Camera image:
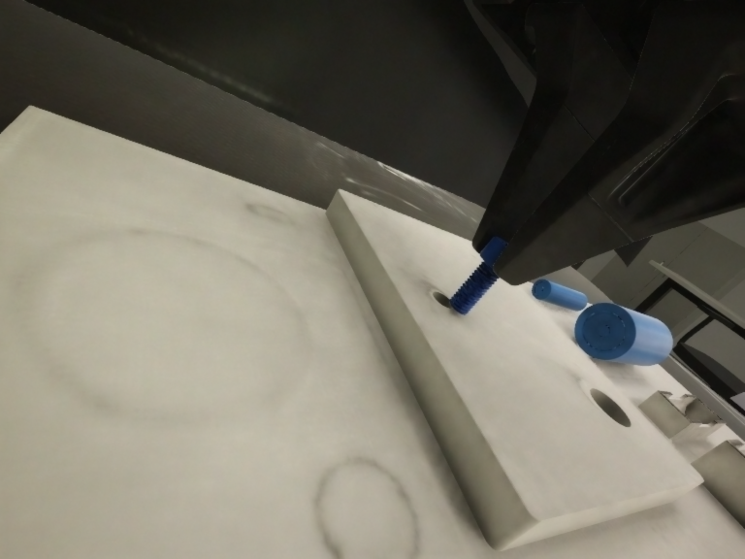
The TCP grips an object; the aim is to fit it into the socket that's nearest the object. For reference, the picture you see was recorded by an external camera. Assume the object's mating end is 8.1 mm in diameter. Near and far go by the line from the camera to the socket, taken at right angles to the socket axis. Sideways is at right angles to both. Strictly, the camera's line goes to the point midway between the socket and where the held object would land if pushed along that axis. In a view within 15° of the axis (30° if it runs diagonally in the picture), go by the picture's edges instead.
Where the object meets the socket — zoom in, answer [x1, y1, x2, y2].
[420, 240, 530, 350]
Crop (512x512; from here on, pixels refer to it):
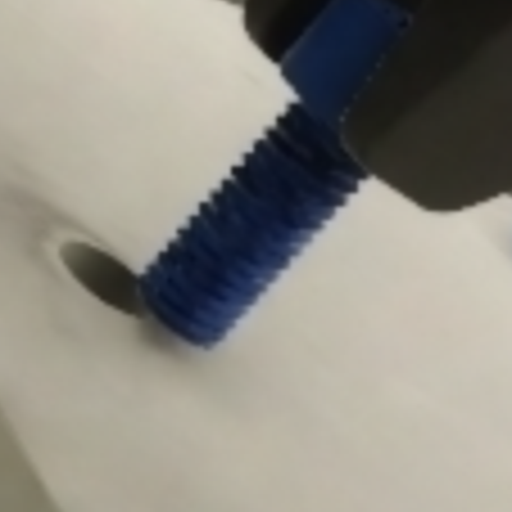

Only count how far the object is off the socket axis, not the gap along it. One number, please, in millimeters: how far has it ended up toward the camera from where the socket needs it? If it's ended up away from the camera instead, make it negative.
+2 mm

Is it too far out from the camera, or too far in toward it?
Too far in toward the camera, 2 mm.

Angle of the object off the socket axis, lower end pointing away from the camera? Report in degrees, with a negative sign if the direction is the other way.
-3

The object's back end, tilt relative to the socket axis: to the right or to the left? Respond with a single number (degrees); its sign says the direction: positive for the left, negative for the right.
-2

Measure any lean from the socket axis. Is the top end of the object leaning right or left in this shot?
Right.
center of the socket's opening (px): [108, 277]
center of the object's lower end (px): [174, 314]
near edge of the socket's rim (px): [94, 293]
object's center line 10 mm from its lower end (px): [257, 219]
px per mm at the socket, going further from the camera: 4.7
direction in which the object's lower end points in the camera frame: [-0.54, 0.75, 0.39]
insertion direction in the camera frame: [-0.49, 0.76, 0.43]
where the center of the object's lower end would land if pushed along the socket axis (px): [163, 328]
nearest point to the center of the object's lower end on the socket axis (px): [119, 263]
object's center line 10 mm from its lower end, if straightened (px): [252, 218]
